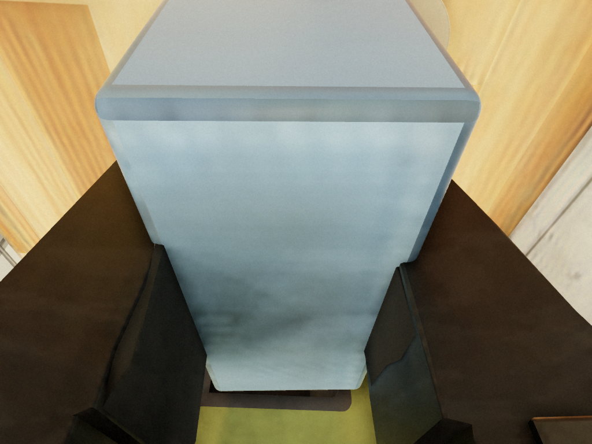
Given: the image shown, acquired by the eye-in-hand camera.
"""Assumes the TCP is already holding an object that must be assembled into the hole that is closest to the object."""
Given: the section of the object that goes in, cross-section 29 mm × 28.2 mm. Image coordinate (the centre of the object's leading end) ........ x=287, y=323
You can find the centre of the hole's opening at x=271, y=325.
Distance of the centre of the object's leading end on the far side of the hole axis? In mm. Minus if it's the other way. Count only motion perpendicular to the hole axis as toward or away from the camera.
-2
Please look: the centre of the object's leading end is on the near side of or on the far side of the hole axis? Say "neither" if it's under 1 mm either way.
Near side
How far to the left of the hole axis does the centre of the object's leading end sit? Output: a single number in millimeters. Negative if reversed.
-4
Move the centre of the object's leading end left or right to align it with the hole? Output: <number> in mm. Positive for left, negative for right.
4
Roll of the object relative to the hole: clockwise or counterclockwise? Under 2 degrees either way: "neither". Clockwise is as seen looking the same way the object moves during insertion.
neither
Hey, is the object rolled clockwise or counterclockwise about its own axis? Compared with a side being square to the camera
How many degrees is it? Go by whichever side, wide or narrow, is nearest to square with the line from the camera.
1.1 degrees counterclockwise
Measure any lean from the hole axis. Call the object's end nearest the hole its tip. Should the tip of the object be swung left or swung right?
It should be swung left.
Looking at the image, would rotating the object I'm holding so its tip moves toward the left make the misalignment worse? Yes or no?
No
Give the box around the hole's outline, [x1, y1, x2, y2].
[192, 266, 339, 398]
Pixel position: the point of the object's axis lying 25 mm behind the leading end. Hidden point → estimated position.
x=289, y=251
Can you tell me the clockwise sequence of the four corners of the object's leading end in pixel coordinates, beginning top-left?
x=229, y=269, x=345, y=268, x=361, y=392, x=213, y=393
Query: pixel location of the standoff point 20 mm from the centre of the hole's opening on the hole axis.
x=279, y=276
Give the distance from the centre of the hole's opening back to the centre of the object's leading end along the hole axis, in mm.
6
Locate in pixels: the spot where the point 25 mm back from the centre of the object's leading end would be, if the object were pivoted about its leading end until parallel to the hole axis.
x=305, y=253
